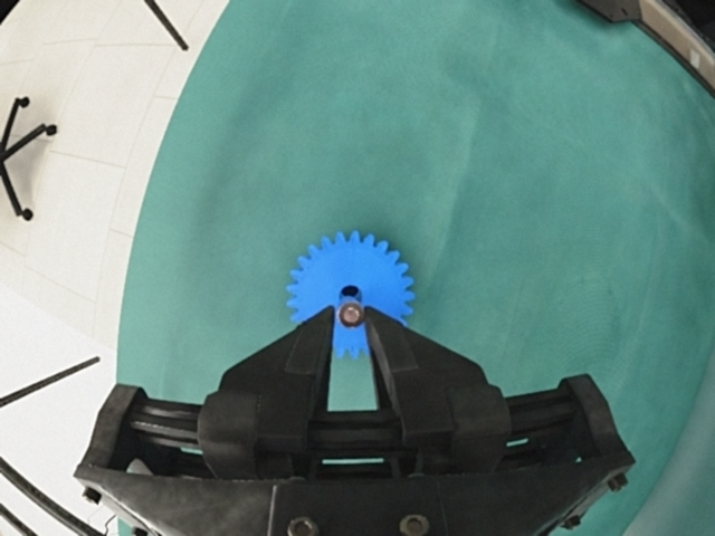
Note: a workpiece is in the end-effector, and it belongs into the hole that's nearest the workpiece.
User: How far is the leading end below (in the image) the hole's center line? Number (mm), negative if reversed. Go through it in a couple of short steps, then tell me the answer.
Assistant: Leading end at (348, 306), hole at (350, 296)
Gap along the axis ≈ 16.4 mm
Pushed straight in, it lands at (347, 302)
Its miss has a component of 6.1 px toward the bottom of the picture
Scale that way ≈ 1.59 px/mm
Offset = 6.1 / 1.59 = 3.8 mm
Answer: 3.8
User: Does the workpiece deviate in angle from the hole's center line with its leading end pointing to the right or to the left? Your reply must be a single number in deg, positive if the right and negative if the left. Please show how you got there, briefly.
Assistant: Leading end at (348, 306)
50 mm back along its center line: (351, 315)
If it were straight, that would be at (349, 324)
The difference has a component of 1.6 px to the right
At about 2.34 px/mm, that's 1.6 / 2.34 = 0.7 mm
Its tail end leans asin(0.7 / 50) = 1° that way, so its leading end points to the left
Answer: -1
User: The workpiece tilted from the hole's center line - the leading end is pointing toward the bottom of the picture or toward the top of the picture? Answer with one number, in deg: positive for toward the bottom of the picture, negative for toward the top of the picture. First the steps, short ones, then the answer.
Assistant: Leading end at (348, 306)
50 mm back along its center line: (351, 315)
If it were straight, that would be at (349, 324)
The difference has a component of 9.0 px toward the top of the picture
At about 2.29 px/mm, that's 9.0 / 2.29 = 3.9 mm
Its tail end leans asin(3.9 / 50) = 4° that way, so its leading end points toward the bottom of the picture
Answer: 4
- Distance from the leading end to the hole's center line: 4.3 mm
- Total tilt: 5 degrees
